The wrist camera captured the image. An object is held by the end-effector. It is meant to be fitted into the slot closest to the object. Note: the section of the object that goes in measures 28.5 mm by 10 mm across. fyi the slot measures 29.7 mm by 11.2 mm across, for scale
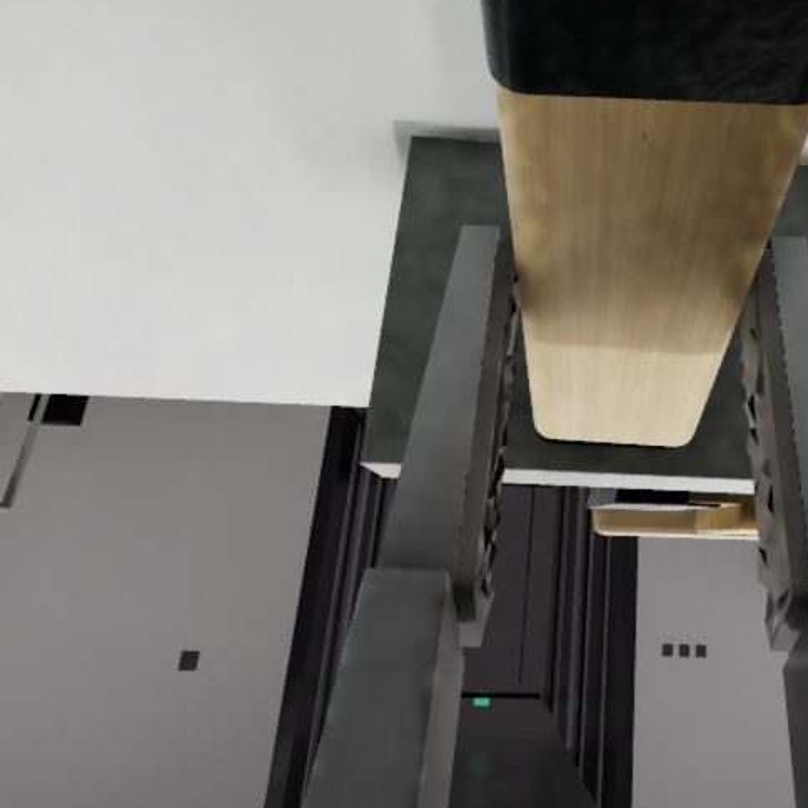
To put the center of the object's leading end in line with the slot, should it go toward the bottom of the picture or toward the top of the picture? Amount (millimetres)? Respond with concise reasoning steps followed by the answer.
Leading end at [614, 415], slot at [614, 413]
Gap along the axis ≈ 11.0 mm
Pushed straight in, it lands at [609, 422]
Its miss has a component of 8.4 px toward the bottom of the picture
Scale that way ≈ 5.79 px/mm
Offset = 8.4 / 5.79 = 1.5 mm
Final answer: up, 1.5 mm
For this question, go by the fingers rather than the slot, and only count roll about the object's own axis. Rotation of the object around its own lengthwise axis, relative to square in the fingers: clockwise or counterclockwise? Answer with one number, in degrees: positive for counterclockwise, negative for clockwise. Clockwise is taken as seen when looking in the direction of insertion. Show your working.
Across its leading end, its midline runs from [535, 410] to [693, 420]
Square in the fingers, that would run from [535, 413] to [693, 417]
So it's rolled about 2° clockwise
Final answer: -2
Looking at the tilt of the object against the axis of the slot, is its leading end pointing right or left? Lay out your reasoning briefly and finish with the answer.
Leading end at [614, 415]
50 mm back along its center line: [627, 318]
If it were straight, that would be at [649, 371]
The difference has a component of 22.1 px left
At about 7.28 px/mm, that's 22.1 / 7.28 = 3.0 mm
Its tail end leans asin(3.0 / 50) = 3° that way, so its leading end points right
Final answer: right
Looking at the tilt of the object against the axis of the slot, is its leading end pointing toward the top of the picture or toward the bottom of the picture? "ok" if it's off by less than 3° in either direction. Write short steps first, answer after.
Leading end at [614, 415]
50 mm back along its center line: [627, 318]
If it were straight, that would be at [649, 371]
The difference has a component of 53.6 px toward the top of the picture
At about 7.7 px/mm, that's 53.6 / 7.7 = 7.0 mm
Its tail end leans asin(7.0 / 50) = 8° that way, so its leading end points toward the bottom of the picture
Final answer: down
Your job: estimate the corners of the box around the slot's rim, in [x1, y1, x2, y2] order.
[534, 379, 692, 449]
